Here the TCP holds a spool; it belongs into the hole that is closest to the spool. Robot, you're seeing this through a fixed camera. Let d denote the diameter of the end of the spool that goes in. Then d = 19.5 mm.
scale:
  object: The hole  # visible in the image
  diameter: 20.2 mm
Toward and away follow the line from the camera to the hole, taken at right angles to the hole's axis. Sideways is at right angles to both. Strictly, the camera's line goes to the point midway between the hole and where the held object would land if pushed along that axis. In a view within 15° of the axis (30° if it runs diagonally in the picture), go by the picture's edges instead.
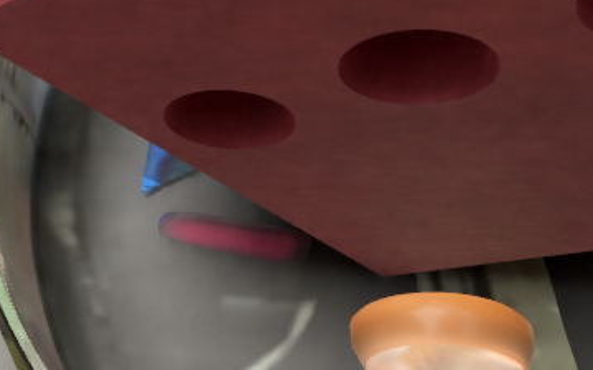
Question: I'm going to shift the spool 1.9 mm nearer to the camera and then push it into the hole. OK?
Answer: No. Tilt the spool's rear end 6 deg further from the camera, pivoting on its leading end. Then make that move, and slide it straight in.
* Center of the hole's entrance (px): (416, 69)
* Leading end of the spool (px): (438, 324)
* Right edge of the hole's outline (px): (500, 66)
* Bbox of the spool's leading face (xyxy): [350, 289, 530, 355]
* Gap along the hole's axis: 32.9 mm
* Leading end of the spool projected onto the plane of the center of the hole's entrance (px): (417, 76)
